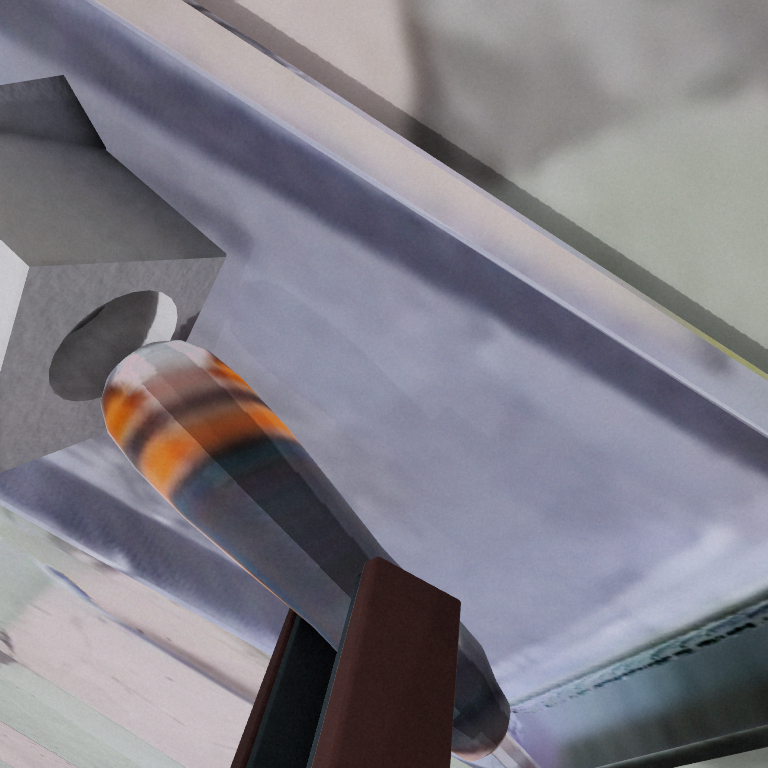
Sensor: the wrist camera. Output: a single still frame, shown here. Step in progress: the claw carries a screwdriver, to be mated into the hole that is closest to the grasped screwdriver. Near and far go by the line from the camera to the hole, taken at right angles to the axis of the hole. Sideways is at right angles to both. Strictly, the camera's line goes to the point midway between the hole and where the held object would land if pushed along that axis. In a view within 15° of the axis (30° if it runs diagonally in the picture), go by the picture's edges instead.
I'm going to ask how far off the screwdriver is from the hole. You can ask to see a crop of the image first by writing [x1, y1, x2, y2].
[0, 220, 420, 640]
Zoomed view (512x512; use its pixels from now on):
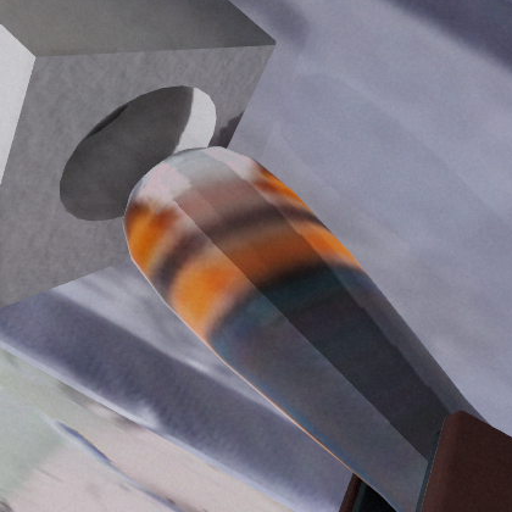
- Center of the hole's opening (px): [144, 155]
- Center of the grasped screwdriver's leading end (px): [161, 171]
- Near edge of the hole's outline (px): [104, 117]
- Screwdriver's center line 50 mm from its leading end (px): [360, 379]
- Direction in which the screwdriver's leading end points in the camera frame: [-0.69, -0.72, -0.01]
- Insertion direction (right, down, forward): [-0.75, -0.64, 0.16]
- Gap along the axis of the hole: 4.3 mm
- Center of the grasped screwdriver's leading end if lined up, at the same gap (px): [161, 171]
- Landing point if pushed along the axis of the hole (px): [144, 156]

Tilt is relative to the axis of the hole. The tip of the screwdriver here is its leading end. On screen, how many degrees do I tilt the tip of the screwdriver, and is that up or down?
2.6°, down

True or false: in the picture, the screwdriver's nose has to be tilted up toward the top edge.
False

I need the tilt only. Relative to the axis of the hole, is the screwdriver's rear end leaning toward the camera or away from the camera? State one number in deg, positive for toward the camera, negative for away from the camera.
-11.0
